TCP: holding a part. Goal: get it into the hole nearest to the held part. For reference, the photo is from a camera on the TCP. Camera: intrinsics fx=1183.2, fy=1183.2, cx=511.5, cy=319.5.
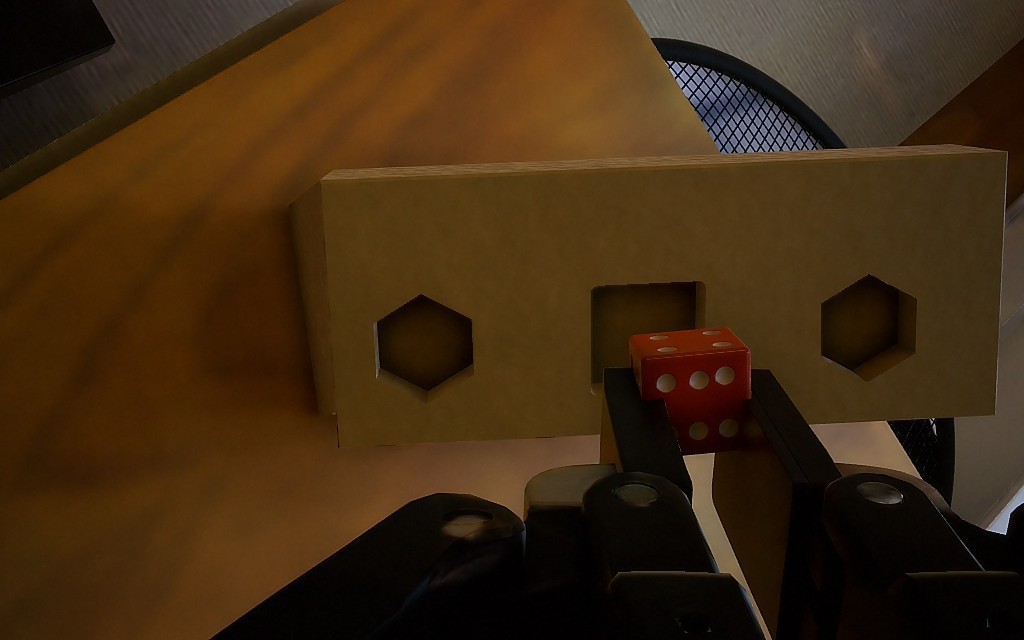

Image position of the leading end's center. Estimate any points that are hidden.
[679, 377]
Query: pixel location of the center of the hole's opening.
[647, 338]
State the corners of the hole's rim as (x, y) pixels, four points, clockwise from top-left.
[588, 286], [705, 280], [706, 390], [591, 395]
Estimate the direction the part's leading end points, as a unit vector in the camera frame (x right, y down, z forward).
[-0.05, -0.19, 0.98]
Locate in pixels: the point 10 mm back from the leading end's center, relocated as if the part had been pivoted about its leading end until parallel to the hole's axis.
[693, 395]
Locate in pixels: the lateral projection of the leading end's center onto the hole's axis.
[690, 395]
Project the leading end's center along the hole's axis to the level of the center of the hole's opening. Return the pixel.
[639, 324]
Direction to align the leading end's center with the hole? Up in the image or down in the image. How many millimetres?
Down, 3 mm
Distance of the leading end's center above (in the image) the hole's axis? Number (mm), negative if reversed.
3
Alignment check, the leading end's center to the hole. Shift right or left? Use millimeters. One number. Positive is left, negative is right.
-2
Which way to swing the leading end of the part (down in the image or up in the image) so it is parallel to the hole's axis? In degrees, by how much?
Up, 1 degree
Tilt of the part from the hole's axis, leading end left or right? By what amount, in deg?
0 degrees
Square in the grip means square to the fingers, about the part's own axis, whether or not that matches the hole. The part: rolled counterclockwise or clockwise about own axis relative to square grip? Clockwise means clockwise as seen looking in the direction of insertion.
Counterclockwise
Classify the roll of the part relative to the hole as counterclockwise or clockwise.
Counterclockwise
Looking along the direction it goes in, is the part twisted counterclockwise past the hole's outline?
Yes.
